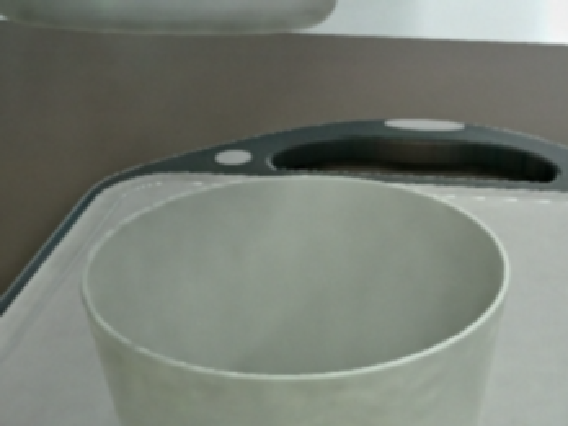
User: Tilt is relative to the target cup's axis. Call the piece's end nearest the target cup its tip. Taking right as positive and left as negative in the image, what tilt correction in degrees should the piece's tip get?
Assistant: 4°
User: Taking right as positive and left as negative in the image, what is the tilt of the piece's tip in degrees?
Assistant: -4°
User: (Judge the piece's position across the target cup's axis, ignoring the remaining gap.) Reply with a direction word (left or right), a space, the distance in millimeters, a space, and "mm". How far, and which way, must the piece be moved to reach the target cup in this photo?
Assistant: right 19.4 mm
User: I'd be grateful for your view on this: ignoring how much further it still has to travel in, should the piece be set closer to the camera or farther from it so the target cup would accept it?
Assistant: closer
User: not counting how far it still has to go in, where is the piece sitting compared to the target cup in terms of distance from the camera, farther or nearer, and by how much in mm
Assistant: farther, 14.4 mm
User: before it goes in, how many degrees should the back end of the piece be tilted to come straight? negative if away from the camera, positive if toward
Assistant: +12°
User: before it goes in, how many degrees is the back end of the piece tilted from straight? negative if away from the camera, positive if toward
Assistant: -12°
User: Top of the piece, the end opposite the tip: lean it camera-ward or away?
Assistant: Camera-ward
